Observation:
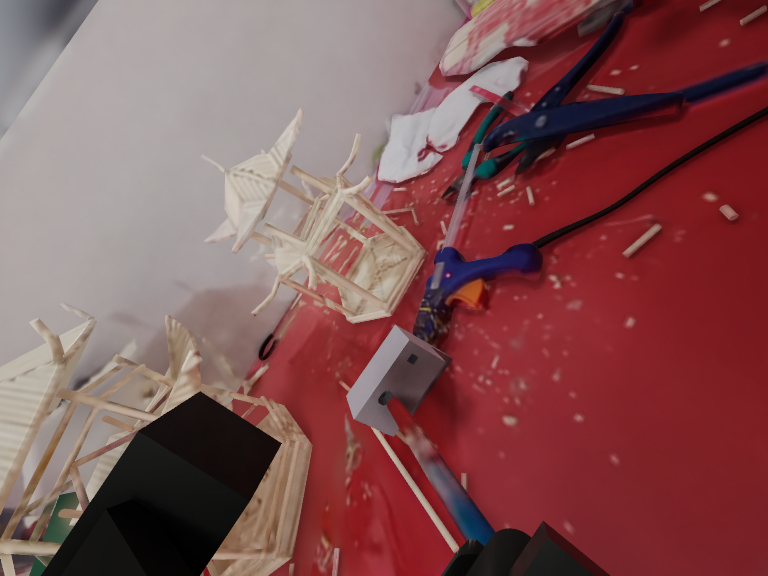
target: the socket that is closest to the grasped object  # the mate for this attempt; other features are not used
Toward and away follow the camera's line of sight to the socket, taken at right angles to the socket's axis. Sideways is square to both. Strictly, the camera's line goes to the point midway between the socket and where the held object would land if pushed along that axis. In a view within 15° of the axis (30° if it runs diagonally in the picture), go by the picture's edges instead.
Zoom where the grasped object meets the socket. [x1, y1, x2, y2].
[340, 360, 440, 460]
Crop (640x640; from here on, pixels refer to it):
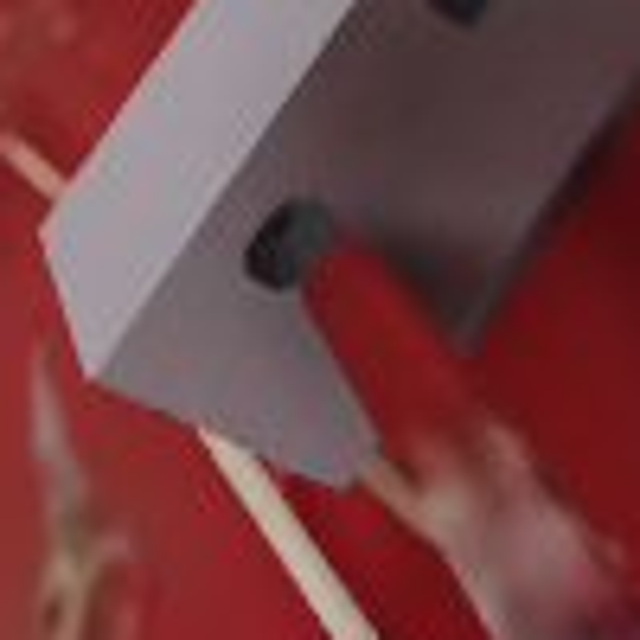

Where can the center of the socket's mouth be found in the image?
(292, 243)

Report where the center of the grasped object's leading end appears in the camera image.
(338, 277)

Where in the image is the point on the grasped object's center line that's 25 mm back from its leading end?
(436, 419)

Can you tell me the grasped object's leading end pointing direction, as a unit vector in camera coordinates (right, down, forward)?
[-0.37, -0.27, 0.89]

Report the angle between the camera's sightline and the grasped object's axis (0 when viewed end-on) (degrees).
42

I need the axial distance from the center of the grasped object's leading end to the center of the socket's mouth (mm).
4.2

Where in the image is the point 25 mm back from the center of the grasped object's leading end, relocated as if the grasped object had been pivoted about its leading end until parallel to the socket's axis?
(414, 416)

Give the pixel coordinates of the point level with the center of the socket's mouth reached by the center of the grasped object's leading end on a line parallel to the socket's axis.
(327, 256)

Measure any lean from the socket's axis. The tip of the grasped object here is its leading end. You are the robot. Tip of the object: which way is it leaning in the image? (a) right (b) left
b

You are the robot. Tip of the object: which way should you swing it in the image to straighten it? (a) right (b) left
a

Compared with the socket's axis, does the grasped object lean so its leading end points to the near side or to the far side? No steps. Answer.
Near side

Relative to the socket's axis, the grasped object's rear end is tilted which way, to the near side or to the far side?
Far side

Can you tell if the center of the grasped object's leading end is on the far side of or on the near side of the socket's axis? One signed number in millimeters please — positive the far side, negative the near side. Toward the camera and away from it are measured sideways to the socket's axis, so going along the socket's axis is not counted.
3.9

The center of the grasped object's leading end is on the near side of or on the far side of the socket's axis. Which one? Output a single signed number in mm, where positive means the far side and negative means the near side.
3.9

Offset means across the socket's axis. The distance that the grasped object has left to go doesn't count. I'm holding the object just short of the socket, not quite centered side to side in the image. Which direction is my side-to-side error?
Rightward.

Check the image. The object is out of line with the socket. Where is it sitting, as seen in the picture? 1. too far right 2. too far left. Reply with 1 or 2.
1
